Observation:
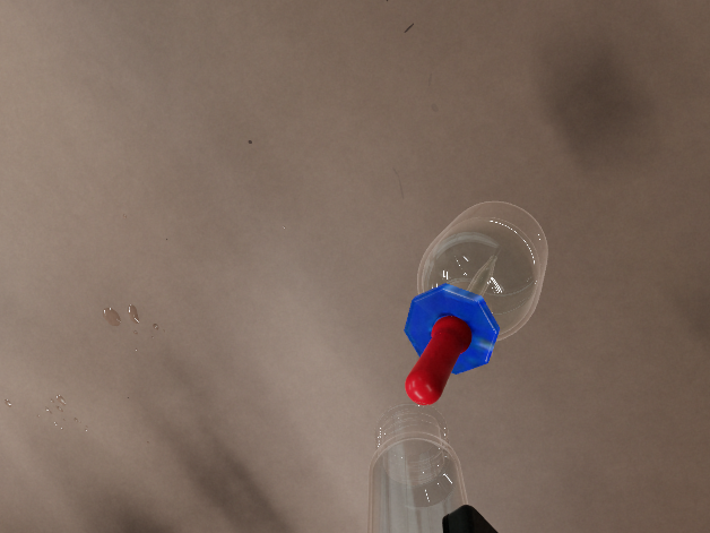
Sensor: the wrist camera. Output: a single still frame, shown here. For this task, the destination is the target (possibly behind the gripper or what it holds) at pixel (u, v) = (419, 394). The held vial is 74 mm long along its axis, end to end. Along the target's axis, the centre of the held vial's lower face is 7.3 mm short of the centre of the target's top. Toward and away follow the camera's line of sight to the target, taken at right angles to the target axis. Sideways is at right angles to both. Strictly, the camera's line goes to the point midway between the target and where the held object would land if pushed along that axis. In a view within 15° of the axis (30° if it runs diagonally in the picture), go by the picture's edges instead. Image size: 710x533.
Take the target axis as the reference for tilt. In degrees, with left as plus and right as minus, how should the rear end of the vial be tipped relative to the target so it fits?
+20°

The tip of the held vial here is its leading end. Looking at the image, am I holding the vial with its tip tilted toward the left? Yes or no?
Yes

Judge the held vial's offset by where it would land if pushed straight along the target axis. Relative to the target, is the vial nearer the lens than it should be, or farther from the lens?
Farther

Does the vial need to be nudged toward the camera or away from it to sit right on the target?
Toward it

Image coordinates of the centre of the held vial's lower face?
x=410, y=430

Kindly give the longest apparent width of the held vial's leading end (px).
73 px

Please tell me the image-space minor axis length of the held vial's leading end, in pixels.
60 px

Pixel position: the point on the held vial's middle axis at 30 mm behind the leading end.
x=417, y=502

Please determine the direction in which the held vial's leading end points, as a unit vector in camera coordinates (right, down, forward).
[-0.02, -0.37, 0.93]

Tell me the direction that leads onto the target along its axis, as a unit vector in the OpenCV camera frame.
[0.35, -0.34, 0.87]

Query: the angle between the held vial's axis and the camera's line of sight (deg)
38°

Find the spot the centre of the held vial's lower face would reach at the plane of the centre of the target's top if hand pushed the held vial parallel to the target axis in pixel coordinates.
x=417, y=417
